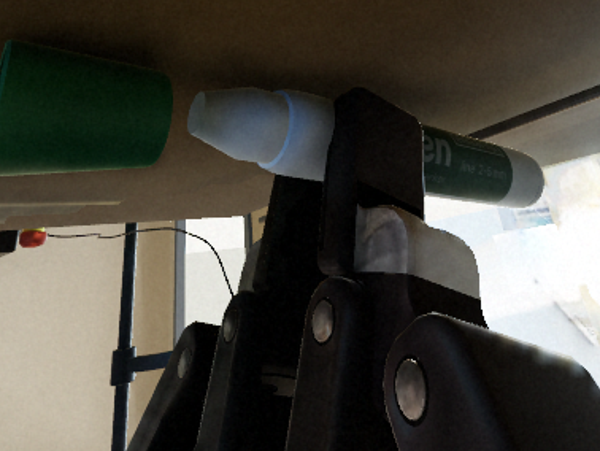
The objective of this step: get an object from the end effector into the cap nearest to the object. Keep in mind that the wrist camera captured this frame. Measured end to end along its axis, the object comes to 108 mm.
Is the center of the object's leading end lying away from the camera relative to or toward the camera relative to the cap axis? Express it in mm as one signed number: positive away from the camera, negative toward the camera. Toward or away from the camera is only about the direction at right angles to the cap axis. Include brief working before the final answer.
Leading end at (196, 112), cap at (155, 118)
Gap along the axis ≈ 8.2 mm
Pushed straight in, it lands at (152, 108)
Its miss has a component of 4.5 px away from the camera
Scale that way ≈ 1.87 px/mm
Offset = 4.5 / 1.87 = 2.4 mm
So: 2.4
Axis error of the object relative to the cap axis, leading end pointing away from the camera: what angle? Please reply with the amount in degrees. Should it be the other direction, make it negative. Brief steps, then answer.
Leading end at (196, 112)
50 mm back along its center line: (387, 152)
If it were straight, that would be at (381, 129)
The difference has a component of 7.9 px toward the camera
At about 2.92 px/mm, that's 7.9 / 2.92 = 2.7 mm
Its back end leans asin(2.7 / 50) = 3° that way, so its leading end points away from the camera
So: 3
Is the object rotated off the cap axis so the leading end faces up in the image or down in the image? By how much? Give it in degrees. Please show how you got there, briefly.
Leading end at (196, 112)
50 mm back along its center line: (387, 152)
If it were straight, that would be at (381, 129)
The difference has a component of 22.2 px down in the image
At about 4.08 px/mm, that's 22.2 / 4.08 = 5.4 mm
Its back end leans asin(5.4 / 50) = 6° that way, so its leading end points up in the image
So: 6° up
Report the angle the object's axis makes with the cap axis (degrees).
7
